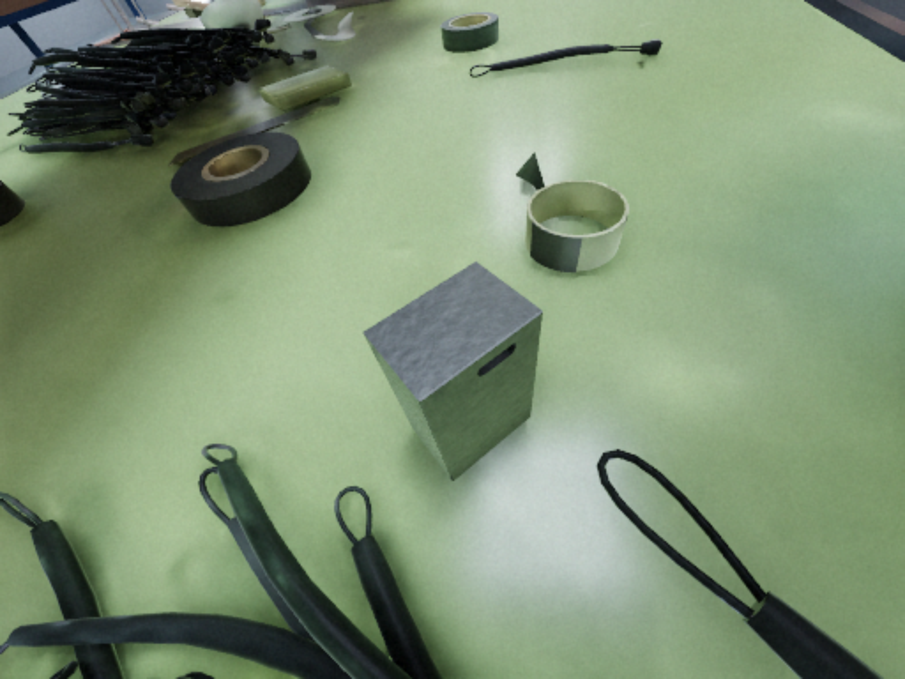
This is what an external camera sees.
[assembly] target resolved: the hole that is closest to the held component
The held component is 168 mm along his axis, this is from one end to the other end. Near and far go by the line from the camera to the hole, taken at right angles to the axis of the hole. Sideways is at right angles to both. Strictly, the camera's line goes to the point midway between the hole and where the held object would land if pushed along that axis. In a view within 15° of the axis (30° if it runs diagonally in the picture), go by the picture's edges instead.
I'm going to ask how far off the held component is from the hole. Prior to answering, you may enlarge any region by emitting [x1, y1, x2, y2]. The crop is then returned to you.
[440, 210, 890, 660]
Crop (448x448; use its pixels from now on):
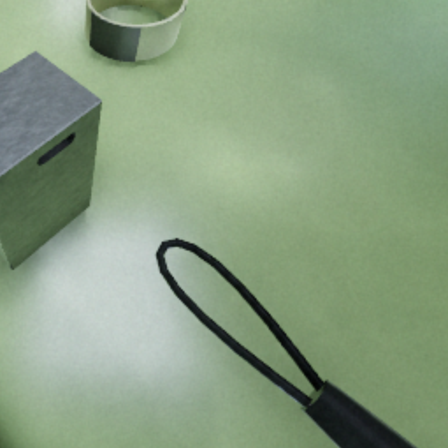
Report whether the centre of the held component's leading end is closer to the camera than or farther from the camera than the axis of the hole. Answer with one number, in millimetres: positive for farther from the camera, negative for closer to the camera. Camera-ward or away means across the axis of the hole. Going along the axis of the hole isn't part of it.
-4.0
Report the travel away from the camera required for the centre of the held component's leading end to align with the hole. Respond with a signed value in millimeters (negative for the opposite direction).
4.0
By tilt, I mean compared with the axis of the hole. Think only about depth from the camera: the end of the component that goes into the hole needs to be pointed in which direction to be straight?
Toward the camera
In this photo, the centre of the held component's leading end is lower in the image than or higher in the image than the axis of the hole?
higher
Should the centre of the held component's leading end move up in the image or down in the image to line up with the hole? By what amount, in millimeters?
down, 0.6 mm
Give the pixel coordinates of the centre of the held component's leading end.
[161, 242]
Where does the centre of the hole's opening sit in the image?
[56, 149]
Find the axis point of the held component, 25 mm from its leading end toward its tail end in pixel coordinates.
[313, 391]
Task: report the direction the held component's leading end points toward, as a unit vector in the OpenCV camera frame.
[-0.50, -0.55, 0.67]
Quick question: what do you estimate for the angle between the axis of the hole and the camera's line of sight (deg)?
65 degrees
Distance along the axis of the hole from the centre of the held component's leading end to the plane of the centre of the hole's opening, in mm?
28.4 mm
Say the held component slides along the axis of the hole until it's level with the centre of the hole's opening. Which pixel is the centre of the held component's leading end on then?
[53, 142]
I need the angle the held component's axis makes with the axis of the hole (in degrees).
10 degrees
